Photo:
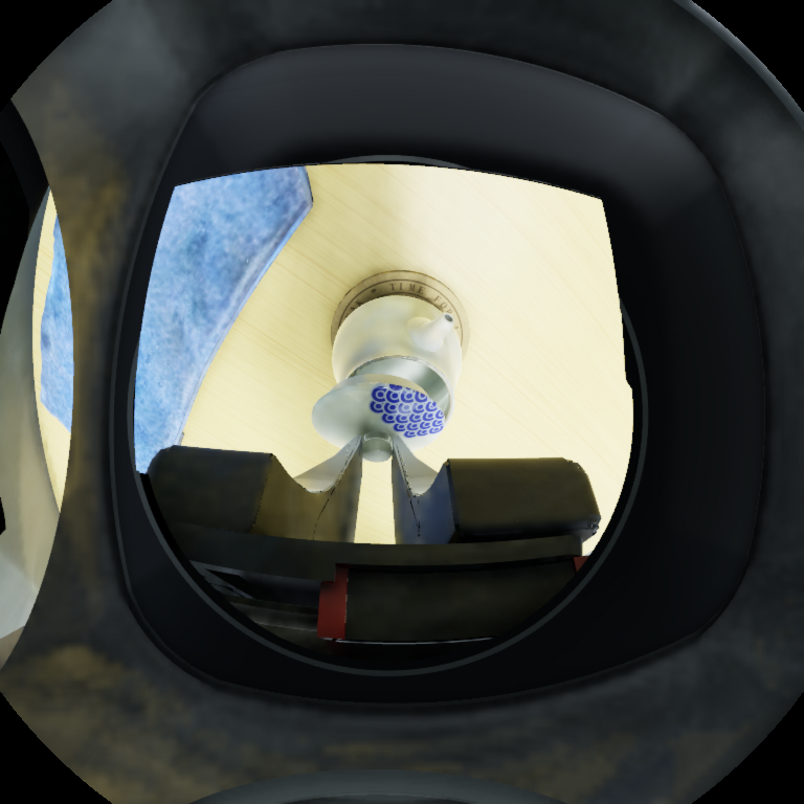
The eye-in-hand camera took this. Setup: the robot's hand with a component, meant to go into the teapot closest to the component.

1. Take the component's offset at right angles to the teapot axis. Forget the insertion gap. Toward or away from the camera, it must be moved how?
Away from the camera
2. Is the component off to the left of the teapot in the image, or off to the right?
It's off to the left.
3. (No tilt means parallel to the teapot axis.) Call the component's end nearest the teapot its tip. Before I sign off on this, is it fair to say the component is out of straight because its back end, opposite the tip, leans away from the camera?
Yes
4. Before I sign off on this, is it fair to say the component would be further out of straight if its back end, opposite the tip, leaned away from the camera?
Yes
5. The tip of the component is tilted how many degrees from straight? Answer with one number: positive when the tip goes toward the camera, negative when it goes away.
+18°
